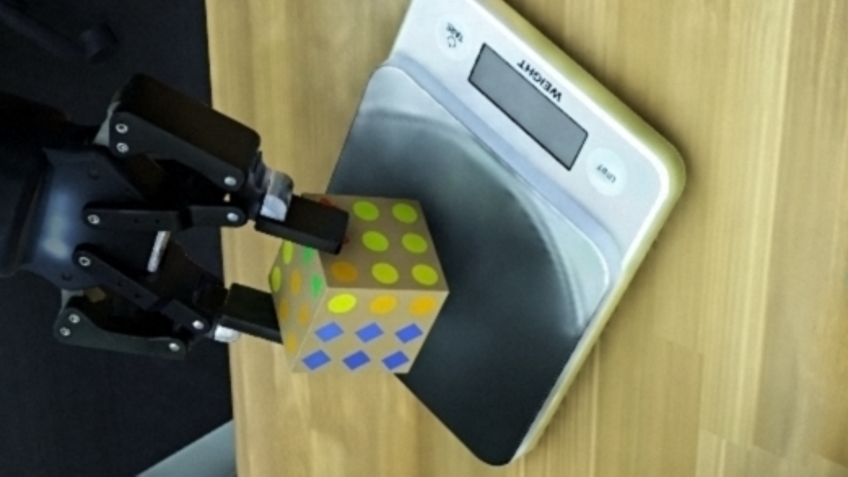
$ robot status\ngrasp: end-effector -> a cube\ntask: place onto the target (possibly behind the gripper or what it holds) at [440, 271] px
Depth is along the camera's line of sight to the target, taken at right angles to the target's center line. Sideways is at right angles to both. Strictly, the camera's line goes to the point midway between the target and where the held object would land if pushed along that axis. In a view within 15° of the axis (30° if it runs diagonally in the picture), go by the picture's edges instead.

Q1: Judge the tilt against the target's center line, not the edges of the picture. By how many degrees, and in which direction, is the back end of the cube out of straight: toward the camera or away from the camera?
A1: 13°, away from the camera
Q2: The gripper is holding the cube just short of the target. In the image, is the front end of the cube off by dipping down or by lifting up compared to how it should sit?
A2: down
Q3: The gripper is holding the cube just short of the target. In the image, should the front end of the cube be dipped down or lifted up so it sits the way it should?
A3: up
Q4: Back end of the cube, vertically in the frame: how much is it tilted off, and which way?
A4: 28°, up
